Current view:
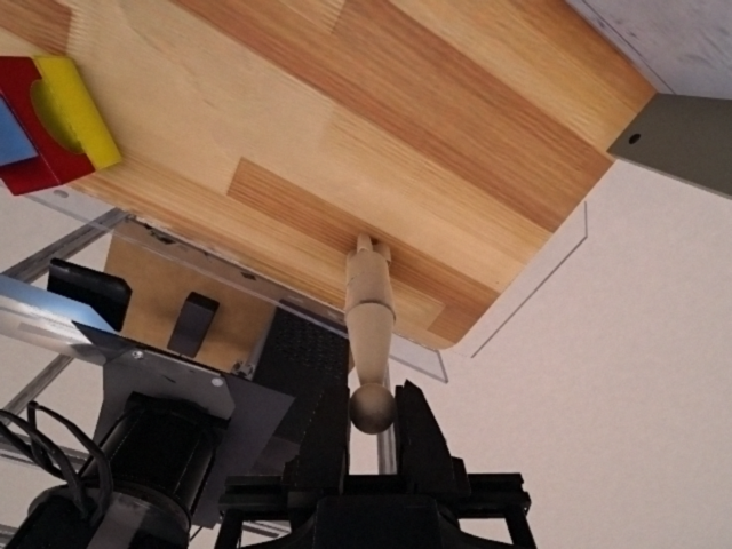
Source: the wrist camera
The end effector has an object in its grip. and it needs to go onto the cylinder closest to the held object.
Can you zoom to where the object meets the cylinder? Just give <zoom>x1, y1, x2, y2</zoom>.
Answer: <zoom>240, 180, 510, 450</zoom>
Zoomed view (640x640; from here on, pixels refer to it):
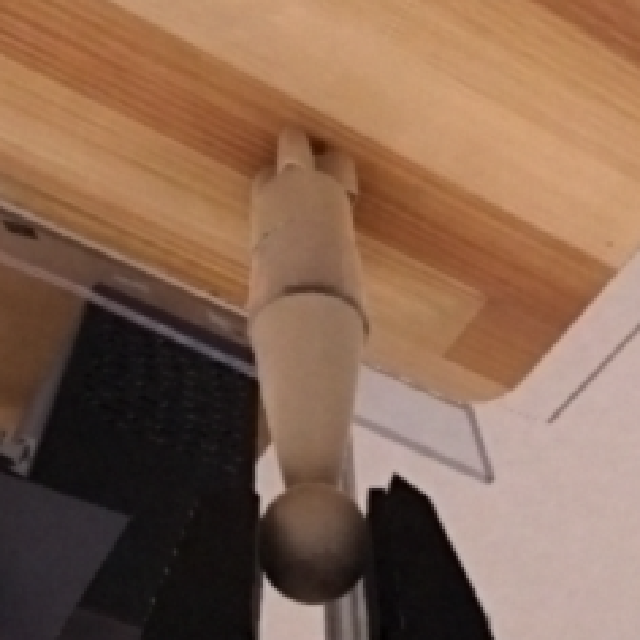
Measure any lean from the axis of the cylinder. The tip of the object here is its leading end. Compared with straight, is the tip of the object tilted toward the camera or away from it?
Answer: The tip is tilted 10° toward the camera.
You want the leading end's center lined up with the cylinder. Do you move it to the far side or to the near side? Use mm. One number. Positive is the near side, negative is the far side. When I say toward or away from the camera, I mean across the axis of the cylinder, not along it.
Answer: -8
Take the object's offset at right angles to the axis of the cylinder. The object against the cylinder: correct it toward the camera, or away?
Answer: away
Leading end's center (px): (307, 332)
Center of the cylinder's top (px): (308, 334)
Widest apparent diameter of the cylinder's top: 122 px
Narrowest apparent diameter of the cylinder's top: 98 px
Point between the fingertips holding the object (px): (312, 519)
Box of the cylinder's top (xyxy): [247, 284, 369, 382]
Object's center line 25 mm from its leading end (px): (310, 424)
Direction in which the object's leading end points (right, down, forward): [-0.01, -0.64, 0.77]
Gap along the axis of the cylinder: 10 mm
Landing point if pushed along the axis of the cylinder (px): (306, 307)
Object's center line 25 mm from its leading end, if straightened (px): (310, 409)
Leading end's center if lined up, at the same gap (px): (309, 360)
